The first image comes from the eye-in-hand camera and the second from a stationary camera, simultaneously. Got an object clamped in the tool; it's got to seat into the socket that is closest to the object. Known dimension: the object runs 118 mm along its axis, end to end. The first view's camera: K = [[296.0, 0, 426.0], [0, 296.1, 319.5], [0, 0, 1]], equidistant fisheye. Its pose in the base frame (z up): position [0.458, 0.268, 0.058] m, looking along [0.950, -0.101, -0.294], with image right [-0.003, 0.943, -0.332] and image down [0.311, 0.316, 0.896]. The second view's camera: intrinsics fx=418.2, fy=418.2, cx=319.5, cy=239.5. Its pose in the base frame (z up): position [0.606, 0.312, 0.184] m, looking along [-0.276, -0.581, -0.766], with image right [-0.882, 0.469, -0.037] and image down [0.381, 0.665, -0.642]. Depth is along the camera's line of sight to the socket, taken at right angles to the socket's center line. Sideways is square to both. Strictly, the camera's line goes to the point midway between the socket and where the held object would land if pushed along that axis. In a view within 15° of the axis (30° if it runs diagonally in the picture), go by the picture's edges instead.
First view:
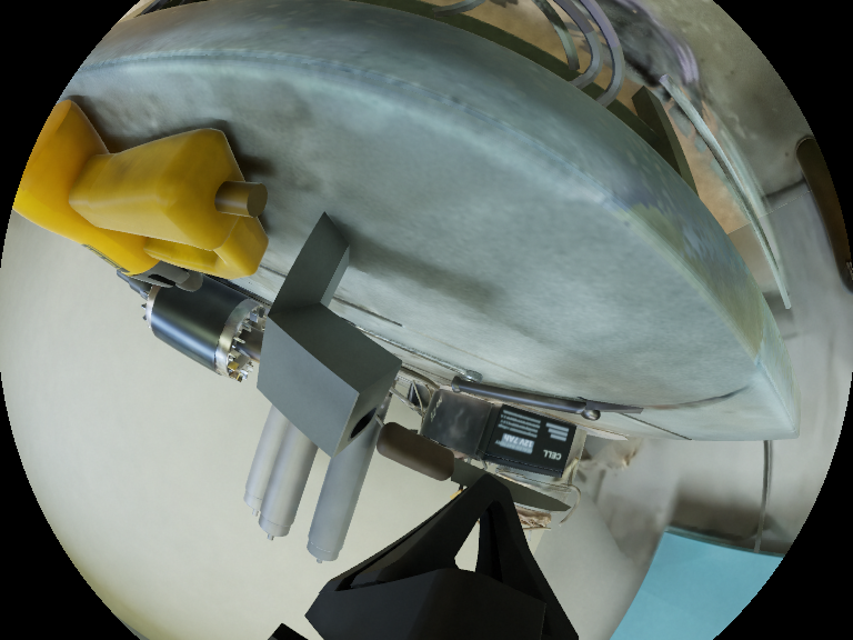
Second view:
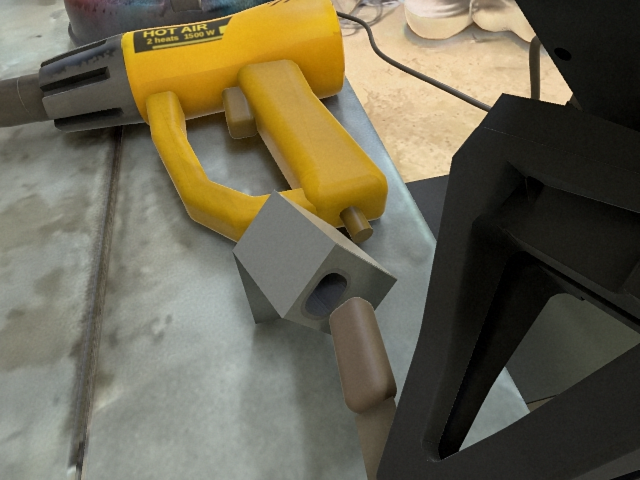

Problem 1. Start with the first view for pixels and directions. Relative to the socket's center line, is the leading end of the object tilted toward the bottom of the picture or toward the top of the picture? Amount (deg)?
9 degrees down
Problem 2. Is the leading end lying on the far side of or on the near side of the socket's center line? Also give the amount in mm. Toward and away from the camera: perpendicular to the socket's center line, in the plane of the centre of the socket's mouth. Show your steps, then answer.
The first view: leading end at (380, 434), socket at (363, 422)
The second view: leading end at (349, 306), socket at (326, 294)
Let g be the gap along the axis, d the offset away from the first view's camera, and s the offset downward in the first view
s ≈ -0.3 mm
In the first view it looks 7.5 mm out along the axis: 0.98 g + 0.21 d = 7.5
In the second view it looks 2.6 mm across the axis (right is positive): -0.86 d + 0.51 s = 2.6
Solving: g = 8.3 mm, d = -3.2 mm
Final answer: 3.2 mm to the near side
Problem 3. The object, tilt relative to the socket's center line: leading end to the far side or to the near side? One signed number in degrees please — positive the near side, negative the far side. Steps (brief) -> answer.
If it were straight, the object would be seen about 82° from end-on
It's seen about 104° from end-on
Its back end leans 104 - 82 = 22° to the far side, so its leading end points to the near side
Final answer: +22
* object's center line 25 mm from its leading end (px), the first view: (435, 460)
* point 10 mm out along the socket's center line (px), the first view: (384, 438)
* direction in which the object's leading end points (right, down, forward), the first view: [-0.83, -0.53, -0.18]
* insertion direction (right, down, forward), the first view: [-0.82, -0.52, 0.24]
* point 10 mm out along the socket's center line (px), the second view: (343, 312)
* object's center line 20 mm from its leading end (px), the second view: (362, 362)
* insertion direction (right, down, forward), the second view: [-0.50, -0.45, 0.74]
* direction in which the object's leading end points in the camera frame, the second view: [-0.14, -0.65, 0.75]
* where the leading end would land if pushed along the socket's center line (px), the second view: (334, 292)
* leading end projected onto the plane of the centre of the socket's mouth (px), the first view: (362, 421)
